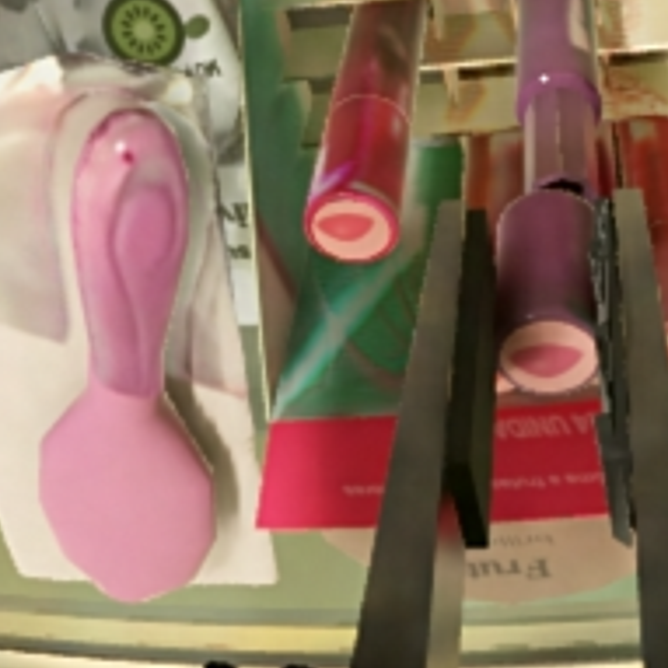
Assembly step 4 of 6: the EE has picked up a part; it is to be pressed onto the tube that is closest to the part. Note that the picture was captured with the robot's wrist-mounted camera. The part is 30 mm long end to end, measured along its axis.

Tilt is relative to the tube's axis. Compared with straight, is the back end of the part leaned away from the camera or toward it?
Toward the camera
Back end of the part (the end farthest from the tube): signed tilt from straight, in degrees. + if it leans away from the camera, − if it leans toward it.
-4°
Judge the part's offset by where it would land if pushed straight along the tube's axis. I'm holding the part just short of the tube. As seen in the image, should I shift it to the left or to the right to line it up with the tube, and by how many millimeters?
To the right, 2 mm
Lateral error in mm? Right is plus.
-2 mm
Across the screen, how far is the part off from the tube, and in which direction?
2 mm to the left
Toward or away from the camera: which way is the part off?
Toward the camera
